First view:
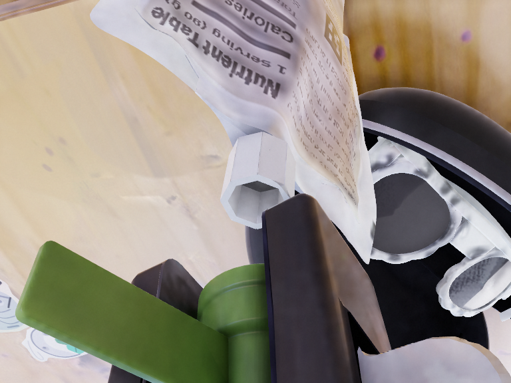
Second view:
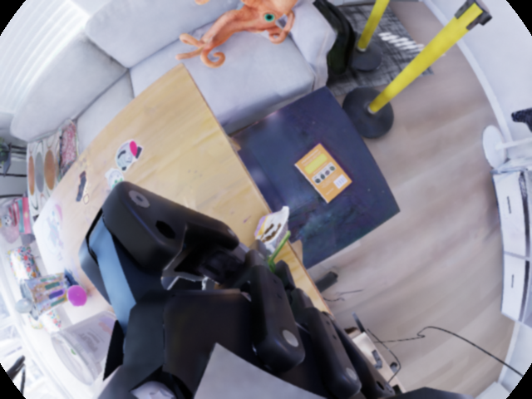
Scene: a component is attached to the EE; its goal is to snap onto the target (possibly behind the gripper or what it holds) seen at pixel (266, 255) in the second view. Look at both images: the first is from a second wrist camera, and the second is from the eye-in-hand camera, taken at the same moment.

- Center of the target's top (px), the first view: (256, 203)
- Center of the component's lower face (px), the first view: (261, 301)
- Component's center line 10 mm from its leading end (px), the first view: (262, 364)
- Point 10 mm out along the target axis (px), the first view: (252, 245)
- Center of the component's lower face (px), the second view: (262, 266)
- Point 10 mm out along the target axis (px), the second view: (264, 259)
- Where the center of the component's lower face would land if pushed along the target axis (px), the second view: (265, 258)
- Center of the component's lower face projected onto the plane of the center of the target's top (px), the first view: (269, 209)
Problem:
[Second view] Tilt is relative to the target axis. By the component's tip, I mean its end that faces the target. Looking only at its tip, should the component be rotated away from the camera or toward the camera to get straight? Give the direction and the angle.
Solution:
Away from the camera, 4°
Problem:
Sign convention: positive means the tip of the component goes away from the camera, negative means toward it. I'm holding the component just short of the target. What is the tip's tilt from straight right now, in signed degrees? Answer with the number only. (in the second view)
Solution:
-4
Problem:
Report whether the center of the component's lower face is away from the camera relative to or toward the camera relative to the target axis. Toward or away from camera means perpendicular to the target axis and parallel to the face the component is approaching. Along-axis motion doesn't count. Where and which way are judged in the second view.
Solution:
Away
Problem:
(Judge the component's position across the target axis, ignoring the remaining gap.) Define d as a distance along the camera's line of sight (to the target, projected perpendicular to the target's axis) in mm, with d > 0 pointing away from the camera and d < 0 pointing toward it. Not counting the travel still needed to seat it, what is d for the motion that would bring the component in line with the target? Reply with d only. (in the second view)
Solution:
-2.6
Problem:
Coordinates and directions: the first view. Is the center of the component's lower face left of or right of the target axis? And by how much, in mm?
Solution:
Right, 2.3 mm
